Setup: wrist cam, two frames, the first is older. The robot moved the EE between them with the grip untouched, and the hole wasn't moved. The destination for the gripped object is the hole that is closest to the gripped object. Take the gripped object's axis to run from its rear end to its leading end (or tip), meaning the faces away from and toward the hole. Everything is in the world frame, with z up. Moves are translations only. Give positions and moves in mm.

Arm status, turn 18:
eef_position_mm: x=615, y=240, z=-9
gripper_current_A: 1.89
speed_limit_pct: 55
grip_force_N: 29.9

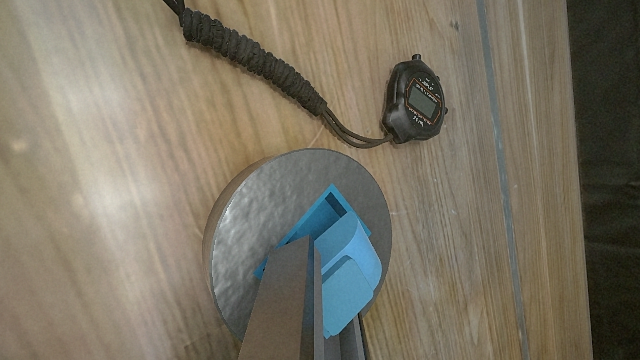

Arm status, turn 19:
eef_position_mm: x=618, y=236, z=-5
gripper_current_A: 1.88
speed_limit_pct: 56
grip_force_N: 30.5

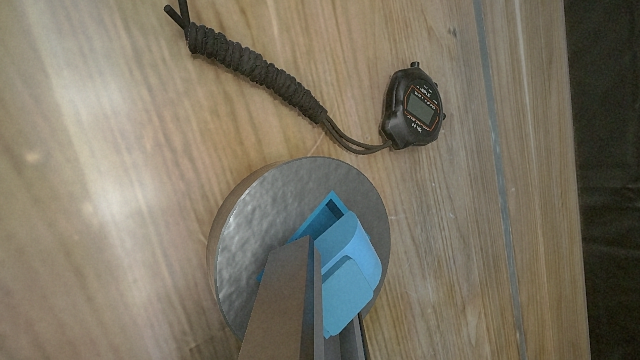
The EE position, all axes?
x=618, y=236, z=-5
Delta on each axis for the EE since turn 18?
x=3, y=-4, z=4
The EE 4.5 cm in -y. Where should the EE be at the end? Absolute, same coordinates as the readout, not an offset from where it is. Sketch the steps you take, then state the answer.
Now at x=618, y=236, z=-5
Move by x=0, y=-45, z=0
x: 618 + 0 = 618
y: 236 - 45 = 191
z: -5 + 0 = -5
=> x=618, y=191, z=-5
